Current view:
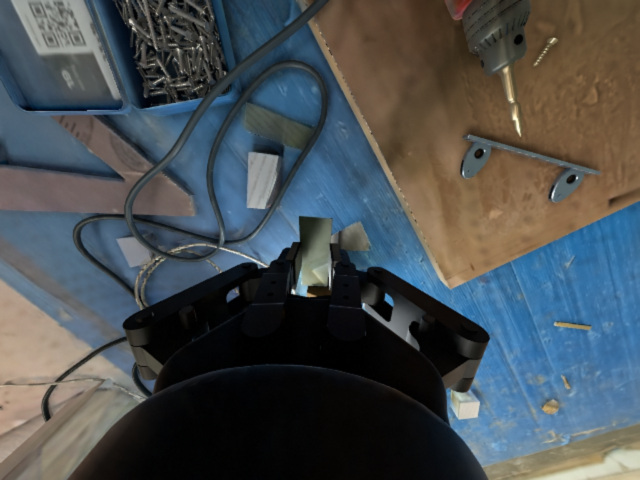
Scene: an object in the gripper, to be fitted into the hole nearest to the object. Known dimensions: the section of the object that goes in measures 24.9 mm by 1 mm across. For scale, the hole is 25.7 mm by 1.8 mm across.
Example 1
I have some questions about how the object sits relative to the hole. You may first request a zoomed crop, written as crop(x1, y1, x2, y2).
crop(260, 200, 370, 310)
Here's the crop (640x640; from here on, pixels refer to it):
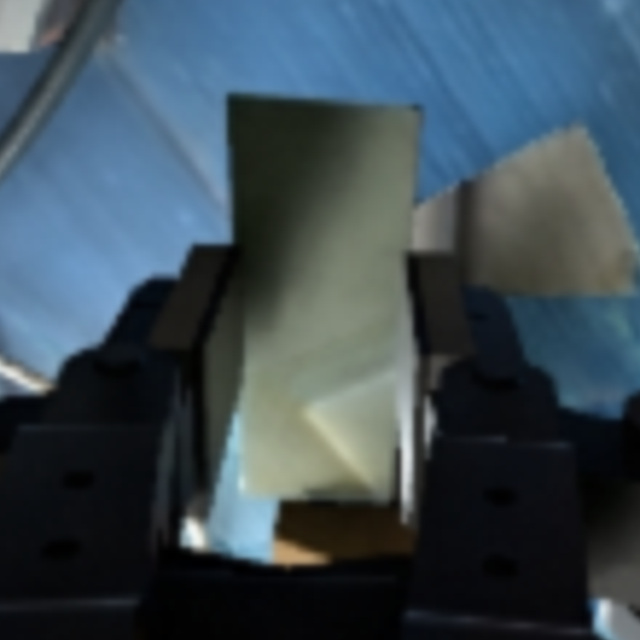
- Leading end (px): (316, 500)
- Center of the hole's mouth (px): (385, 504)
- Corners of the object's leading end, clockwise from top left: (243, 493), (389, 503), (389, 507), (242, 497)
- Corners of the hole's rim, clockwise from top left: (307, 497), (463, 504), (464, 510), (306, 503)
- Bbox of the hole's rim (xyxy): [306, 497, 464, 510]
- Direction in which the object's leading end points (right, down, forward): [-0.03, 0.85, 0.52]
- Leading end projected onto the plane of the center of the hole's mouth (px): (315, 512)
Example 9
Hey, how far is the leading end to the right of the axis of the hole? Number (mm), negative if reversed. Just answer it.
-11.3
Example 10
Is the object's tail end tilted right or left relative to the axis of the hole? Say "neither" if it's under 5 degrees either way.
neither
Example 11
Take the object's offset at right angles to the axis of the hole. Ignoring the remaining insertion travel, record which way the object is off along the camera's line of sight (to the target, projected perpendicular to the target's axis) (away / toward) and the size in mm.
Toward, 3.1 mm
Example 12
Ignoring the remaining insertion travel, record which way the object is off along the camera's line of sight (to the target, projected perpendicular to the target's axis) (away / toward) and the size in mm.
Toward, 3.1 mm
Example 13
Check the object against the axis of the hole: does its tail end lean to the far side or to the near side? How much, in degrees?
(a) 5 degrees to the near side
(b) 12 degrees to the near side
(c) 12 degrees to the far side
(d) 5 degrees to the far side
b
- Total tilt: 12 degrees
